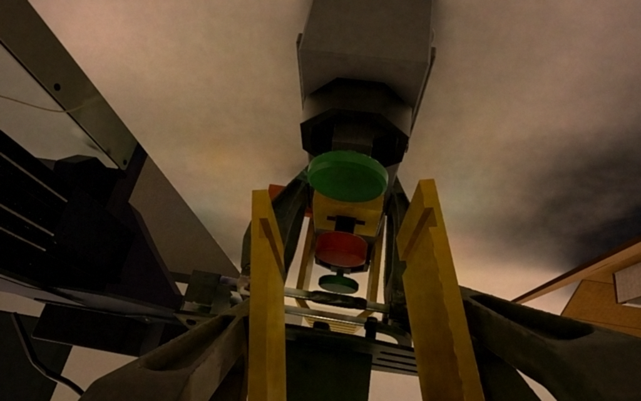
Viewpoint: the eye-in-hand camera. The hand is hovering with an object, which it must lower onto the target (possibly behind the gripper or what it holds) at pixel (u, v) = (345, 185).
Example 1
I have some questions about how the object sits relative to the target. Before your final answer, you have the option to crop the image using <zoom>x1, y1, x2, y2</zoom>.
<zoom>210, 81, 530, 401</zoom>
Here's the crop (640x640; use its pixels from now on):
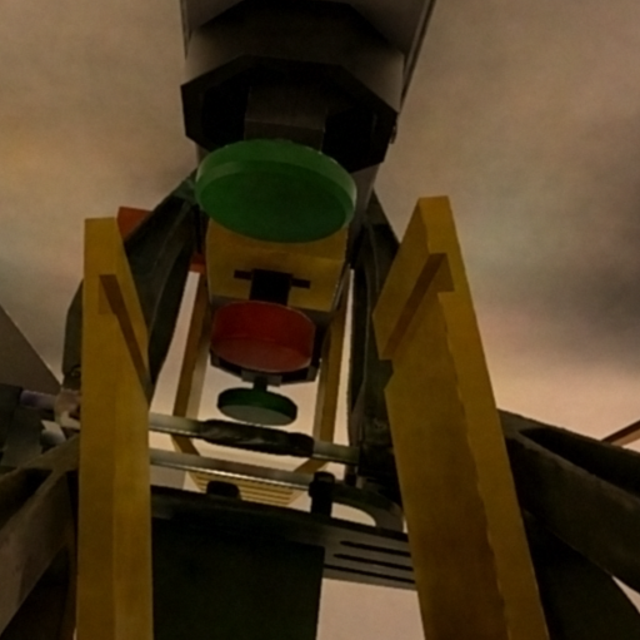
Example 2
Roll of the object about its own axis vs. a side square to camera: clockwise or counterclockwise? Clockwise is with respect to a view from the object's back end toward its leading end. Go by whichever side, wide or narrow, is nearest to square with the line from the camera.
Clockwise
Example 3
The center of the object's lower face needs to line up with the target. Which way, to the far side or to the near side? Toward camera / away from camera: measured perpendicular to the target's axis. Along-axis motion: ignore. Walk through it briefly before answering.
Leading end at (262, 272), target at (272, 210)
Gap along the axis ≈ 14.4 mm
Pushed straight on, it lands at (273, 206)
Its miss has a component of 4.2 px to the near side
Scale that way ≈ 2.4 px/mm
Offset = 4.2 / 2.4 = 1.8 mm
Final answer: Far side
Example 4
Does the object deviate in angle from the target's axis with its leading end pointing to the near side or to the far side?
Far side
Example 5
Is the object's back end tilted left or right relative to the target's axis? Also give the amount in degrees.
Right, 13°
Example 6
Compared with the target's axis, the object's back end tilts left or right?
Right
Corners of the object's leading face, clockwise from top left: (84, 217), (449, 194), (394, 313), (123, 330)
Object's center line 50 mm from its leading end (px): (289, 556)
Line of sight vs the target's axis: 62°
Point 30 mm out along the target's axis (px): (249, 354)
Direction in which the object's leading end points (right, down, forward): [-0.06, -0.88, 0.46]
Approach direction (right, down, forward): [0.17, -0.89, 0.43]
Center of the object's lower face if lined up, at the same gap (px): (261, 276)
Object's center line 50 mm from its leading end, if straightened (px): (218, 553)
